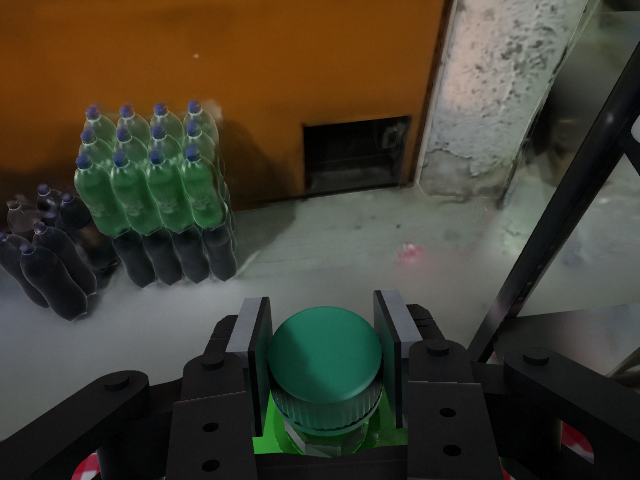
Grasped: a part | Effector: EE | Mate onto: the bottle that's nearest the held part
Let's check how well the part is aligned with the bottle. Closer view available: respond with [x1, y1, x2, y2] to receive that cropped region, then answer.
[200, 260, 420, 480]
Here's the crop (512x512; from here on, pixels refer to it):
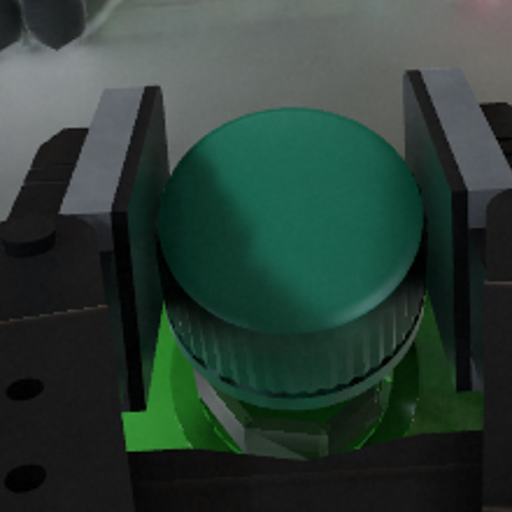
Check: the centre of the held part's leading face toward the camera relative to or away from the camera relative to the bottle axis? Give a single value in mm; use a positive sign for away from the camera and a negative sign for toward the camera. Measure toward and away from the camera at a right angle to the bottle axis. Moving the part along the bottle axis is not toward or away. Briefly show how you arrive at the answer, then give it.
Lower end at (294, 285), bottle at (295, 330)
Gap along the axis ≈ 5.3 mm
Pushed straight on, it lands at (294, 301)
Its miss has a component of 29.0 px away from the camera
Scale that way ≈ 7.92 px/mm
Offset = 29.0 / 7.92 = 3.7 mm
=> 3.7
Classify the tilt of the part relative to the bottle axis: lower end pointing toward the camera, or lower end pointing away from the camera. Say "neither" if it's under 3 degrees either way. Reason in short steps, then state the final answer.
Lower end at (294, 285)
10 mm back along its center line: (291, 240)
If it were straight, that would be at (294, 252)
The difference has a component of 12.6 px away from the camera
At about 8.24 px/mm, that's 12.6 / 8.24 = 1.5 mm
Its rear end leans asin(1.5 / 10) = 9° that way, so its lower end points toward the camera
=> toward
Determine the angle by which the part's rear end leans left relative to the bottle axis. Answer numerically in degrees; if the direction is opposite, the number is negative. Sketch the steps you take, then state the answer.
Lower end at (294, 285)
10 mm back along its center line: (291, 240)
If it were straight, that would be at (294, 252)
The difference has a component of 3.3 px left
At about 8.71 px/mm, that's 3.3 / 8.71 = 0.4 mm
Its rear end leans asin(0.4 / 10) = 2° that way, so its lower end points right
=> 2
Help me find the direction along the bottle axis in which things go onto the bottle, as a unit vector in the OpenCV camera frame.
[0.01, 0.59, 0.81]
